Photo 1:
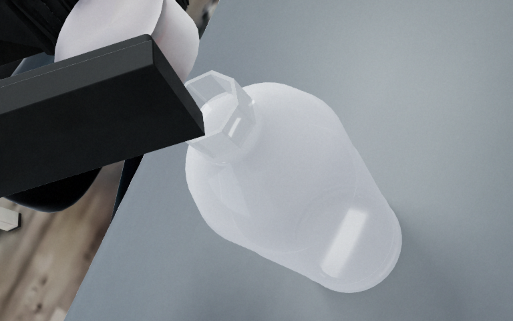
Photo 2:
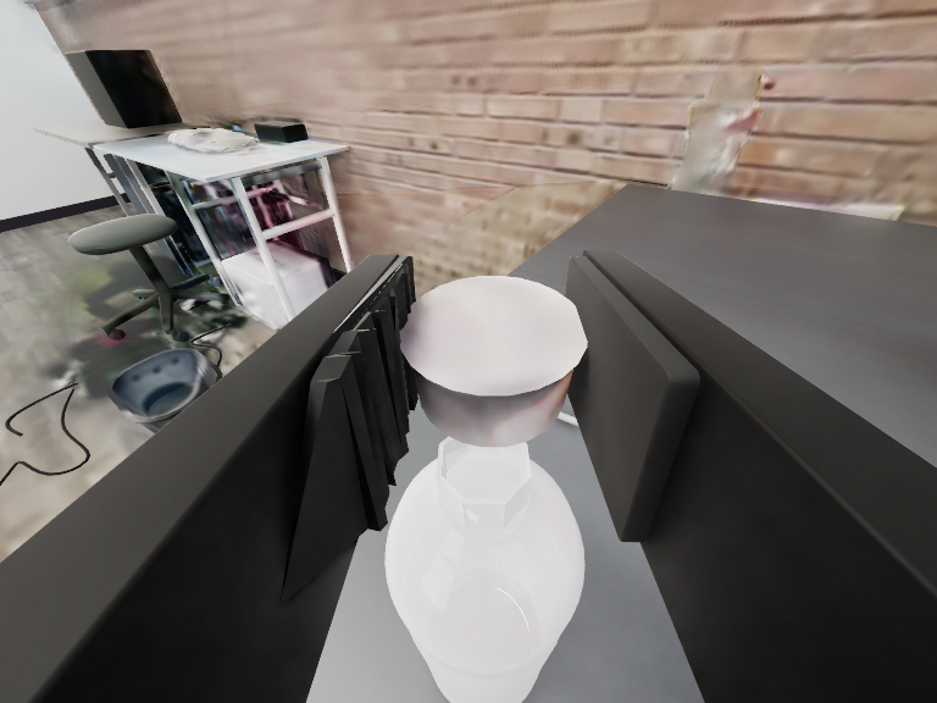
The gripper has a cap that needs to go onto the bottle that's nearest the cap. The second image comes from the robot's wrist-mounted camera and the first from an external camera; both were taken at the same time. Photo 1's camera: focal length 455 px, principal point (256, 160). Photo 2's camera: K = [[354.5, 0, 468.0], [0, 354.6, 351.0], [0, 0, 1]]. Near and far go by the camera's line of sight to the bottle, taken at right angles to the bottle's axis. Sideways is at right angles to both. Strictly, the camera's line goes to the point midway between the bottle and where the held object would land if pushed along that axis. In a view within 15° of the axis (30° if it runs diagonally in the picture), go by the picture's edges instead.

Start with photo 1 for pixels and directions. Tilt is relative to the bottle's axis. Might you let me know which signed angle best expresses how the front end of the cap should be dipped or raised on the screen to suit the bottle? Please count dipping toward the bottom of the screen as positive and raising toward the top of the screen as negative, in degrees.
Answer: +2°
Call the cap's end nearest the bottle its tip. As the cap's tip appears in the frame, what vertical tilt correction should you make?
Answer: Tip tilted down
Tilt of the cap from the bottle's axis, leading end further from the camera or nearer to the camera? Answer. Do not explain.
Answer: Nearer
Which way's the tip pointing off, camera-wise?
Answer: Toward the camera.
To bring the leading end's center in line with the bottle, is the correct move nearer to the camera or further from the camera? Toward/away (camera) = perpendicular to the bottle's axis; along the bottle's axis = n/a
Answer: Further
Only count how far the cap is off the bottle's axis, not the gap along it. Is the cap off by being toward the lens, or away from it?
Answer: Toward the lens, 2 mm.
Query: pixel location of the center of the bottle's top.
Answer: (202, 105)
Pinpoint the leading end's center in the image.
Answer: (150, 60)
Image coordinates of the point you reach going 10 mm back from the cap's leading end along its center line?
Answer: (124, 39)
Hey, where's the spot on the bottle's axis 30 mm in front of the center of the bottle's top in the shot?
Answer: (145, 52)
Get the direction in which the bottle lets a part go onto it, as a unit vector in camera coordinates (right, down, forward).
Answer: [0.42, 0.37, 0.83]
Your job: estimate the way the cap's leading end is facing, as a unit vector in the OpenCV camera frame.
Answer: [0.46, 0.36, 0.81]
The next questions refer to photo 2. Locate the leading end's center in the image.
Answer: (491, 384)
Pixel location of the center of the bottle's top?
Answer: (483, 459)
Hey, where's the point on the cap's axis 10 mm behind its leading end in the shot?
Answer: (491, 350)
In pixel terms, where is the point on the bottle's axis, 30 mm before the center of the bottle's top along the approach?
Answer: (482, 379)
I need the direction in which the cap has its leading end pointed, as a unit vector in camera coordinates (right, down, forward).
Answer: [0.04, 0.73, 0.68]
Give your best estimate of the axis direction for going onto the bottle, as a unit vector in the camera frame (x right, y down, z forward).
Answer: [0.03, 0.77, 0.64]
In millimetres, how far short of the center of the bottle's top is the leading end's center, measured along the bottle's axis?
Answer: 28 mm
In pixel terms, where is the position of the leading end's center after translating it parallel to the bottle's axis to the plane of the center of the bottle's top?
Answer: (489, 458)
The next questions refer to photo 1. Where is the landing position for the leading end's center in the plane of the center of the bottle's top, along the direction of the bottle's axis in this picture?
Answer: (204, 109)
